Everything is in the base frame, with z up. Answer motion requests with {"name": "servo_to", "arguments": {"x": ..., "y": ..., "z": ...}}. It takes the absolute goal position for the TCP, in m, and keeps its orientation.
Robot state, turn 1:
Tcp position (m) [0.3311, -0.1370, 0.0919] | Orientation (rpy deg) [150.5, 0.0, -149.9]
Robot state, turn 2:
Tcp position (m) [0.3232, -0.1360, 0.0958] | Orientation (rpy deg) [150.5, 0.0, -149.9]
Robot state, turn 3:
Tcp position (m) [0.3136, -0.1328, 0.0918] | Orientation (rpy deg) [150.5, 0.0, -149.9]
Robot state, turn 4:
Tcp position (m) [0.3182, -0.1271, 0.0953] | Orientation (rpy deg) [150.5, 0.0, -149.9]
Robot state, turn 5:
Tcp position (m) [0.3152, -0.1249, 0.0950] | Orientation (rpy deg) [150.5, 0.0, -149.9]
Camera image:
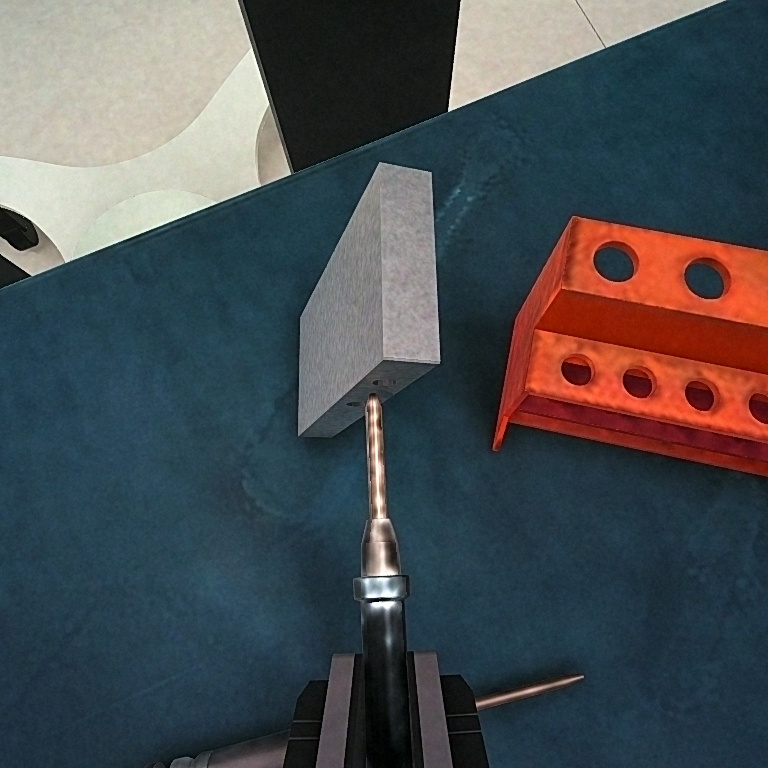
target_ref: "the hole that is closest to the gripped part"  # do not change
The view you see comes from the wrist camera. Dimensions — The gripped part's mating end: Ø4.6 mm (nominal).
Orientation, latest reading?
[150.5, 0.0, -149.9]

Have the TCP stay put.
{"name": "servo_to", "arguments": {"x": 0.3152, "y": -0.1249, "z": 0.0950}}
